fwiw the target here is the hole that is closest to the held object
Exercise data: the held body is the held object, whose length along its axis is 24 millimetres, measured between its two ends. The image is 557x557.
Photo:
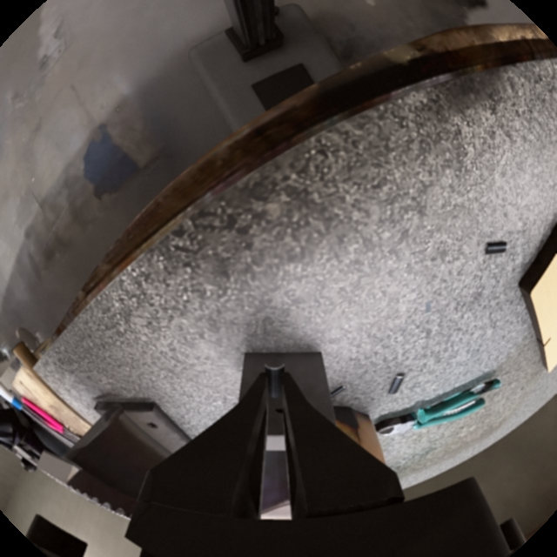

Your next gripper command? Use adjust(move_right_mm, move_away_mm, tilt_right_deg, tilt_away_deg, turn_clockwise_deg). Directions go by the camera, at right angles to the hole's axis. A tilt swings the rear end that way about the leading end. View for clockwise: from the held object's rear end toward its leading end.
adjust(3.9, 2.5, 1, 4, 0)
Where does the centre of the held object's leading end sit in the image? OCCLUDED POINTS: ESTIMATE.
(275, 395)
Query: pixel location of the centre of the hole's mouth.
(282, 411)
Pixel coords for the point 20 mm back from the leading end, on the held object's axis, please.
(274, 371)
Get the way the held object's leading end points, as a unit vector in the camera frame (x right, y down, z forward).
[0.01, 0.86, 0.51]
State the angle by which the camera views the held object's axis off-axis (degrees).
32°
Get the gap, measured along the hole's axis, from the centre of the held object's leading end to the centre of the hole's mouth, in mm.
18 mm
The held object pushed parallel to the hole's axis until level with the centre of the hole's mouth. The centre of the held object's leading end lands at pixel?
(275, 414)
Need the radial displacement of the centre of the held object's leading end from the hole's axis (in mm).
5 mm
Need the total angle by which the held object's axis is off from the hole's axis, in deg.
4°
